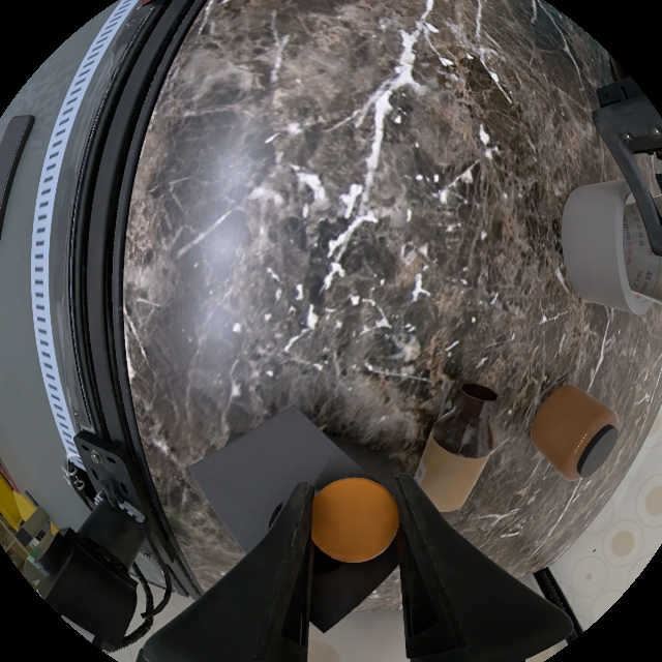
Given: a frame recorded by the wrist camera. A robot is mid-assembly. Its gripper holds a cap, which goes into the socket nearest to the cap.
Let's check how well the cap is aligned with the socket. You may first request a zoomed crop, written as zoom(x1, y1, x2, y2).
zoom(160, 352, 470, 662)
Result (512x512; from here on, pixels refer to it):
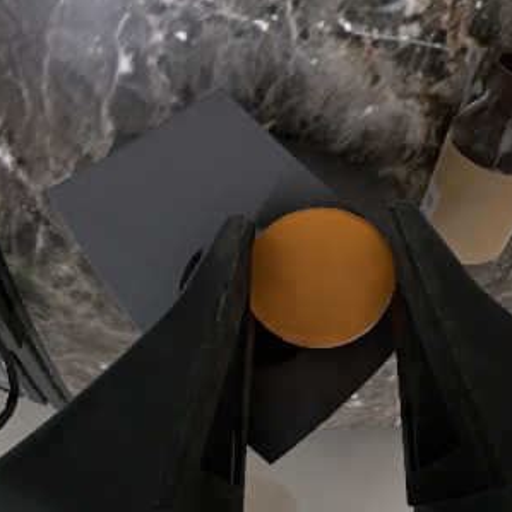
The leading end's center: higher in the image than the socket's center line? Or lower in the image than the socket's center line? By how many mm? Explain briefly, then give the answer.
Leading end at (321, 284), socket at (256, 295)
Gap along the axis ≈ 3.6 mm
Pushed straight in, it lands at (318, 287)
Its miss has a component of 9.1 px up in the image
Scale that way ≈ 3.72 px/mm
Offset = 9.1 / 3.72 = 2.4 mm
So: higher, 2.4 mm
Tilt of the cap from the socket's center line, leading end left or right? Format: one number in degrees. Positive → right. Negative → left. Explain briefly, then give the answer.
Leading end at (321, 284)
10 mm back along its center line: (319, 276)
If it were straight, that would be at (328, 275)
The difference has a component of 9.2 px left
At about 4.51 px/mm, that's 9.2 / 4.51 = 2.0 mm
Its tail end leans asin(2.0 / 10) = 12° that way, so its leading end points right
So: 12
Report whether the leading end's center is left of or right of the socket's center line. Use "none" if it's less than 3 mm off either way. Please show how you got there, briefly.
Leading end at (321, 284), socket at (256, 295)
Gap along the axis ≈ 3.6 mm
Pushed straight in, it lands at (318, 287)
Its miss has a component of 62.9 px right
Scale that way ≈ 4.13 px/mm
Offset = 62.9 / 4.13 = 15.2 mm
So: right
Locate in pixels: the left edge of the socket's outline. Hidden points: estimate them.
(178, 289)
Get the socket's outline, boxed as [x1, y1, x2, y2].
[178, 228, 332, 366]
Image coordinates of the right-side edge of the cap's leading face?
(390, 278)
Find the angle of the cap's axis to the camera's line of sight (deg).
12°
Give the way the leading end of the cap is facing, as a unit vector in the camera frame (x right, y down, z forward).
[0.11, 0.79, 0.61]
